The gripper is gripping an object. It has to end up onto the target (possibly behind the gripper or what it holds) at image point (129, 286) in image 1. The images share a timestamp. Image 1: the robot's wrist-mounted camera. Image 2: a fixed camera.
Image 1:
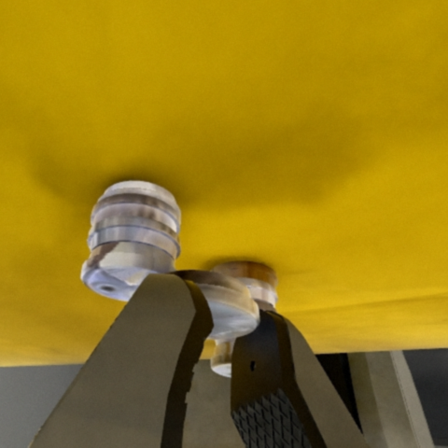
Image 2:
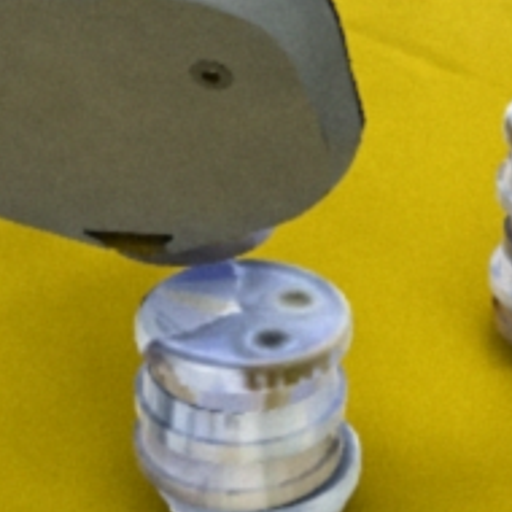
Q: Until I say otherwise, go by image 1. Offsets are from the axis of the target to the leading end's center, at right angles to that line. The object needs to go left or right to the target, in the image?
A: Left

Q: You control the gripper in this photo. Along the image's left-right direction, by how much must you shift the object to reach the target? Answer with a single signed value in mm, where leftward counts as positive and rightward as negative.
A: +16.9 mm

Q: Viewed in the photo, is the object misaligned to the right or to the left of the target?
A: Right

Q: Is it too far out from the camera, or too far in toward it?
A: Too far in toward the camera, 7.8 mm.

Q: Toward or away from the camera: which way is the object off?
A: Toward the camera
